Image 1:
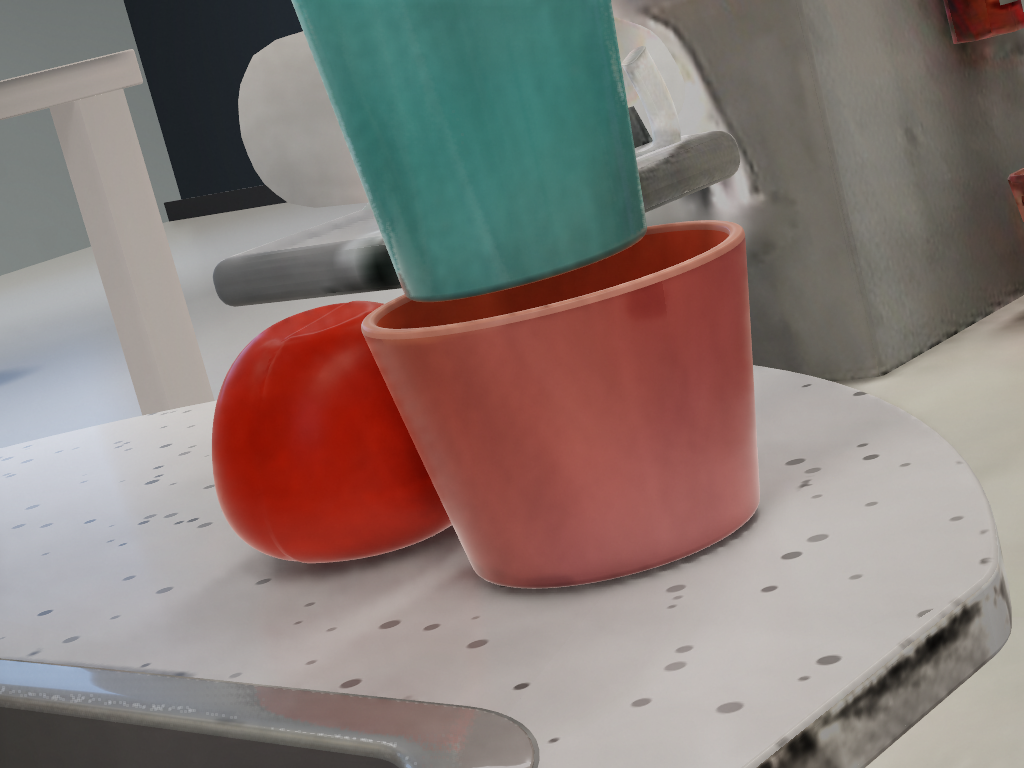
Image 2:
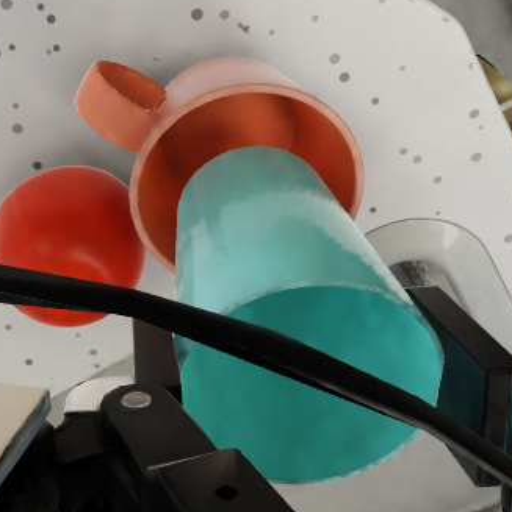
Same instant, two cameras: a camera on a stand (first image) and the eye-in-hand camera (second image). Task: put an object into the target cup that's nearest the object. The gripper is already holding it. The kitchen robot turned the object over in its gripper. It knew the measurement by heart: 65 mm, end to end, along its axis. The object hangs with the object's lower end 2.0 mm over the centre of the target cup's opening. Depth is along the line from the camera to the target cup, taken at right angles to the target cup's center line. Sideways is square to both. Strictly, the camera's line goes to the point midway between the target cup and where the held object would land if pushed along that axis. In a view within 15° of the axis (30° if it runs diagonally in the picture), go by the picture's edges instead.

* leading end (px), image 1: [527, 266]
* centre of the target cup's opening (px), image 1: [550, 272]
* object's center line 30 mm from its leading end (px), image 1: [473, 67]
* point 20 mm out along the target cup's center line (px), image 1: [516, 141]
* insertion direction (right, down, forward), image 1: [0.25, 0.95, 0.20]
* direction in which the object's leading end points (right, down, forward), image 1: [0.26, 0.95, 0.19]
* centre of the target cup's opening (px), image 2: [246, 195]
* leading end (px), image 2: [251, 211]
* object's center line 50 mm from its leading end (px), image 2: [289, 338]
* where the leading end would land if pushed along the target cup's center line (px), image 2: [250, 207]
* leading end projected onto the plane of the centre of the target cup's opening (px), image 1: [530, 279]
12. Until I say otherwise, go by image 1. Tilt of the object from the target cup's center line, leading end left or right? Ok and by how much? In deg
right, 0.8°
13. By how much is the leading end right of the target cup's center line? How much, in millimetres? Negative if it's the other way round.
-3.0
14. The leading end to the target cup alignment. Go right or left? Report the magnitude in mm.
right, 3.0 mm
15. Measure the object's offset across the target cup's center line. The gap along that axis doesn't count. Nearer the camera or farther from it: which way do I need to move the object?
Farther from it.
